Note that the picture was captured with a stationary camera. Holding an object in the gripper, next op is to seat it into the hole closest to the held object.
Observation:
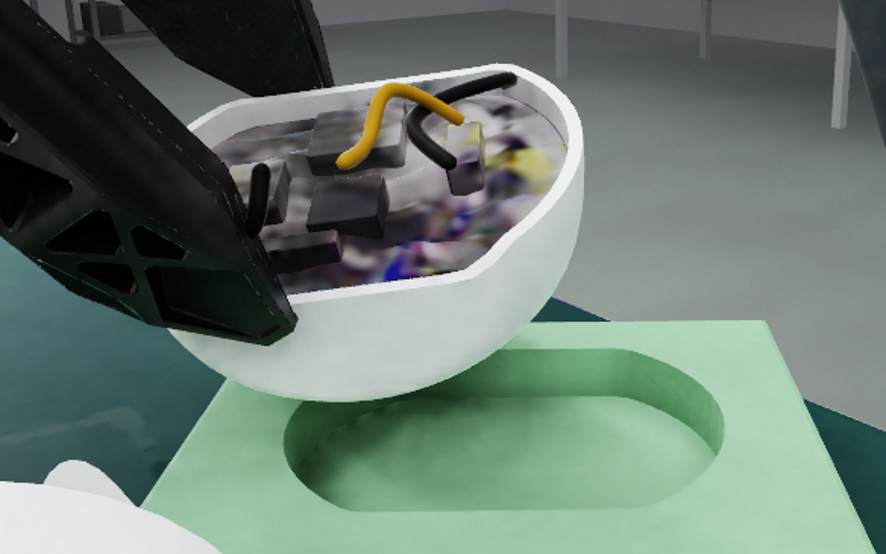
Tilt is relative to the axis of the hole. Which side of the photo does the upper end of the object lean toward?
The left.

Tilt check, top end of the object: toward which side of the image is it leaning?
Left

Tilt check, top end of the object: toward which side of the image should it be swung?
Right

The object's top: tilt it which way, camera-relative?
Away from the camera.

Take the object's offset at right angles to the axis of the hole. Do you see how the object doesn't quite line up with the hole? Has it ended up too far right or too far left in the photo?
It's ended up too far left.

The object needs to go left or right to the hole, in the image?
Right

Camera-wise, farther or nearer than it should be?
Farther

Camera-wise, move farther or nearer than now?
Nearer

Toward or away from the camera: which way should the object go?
Toward the camera
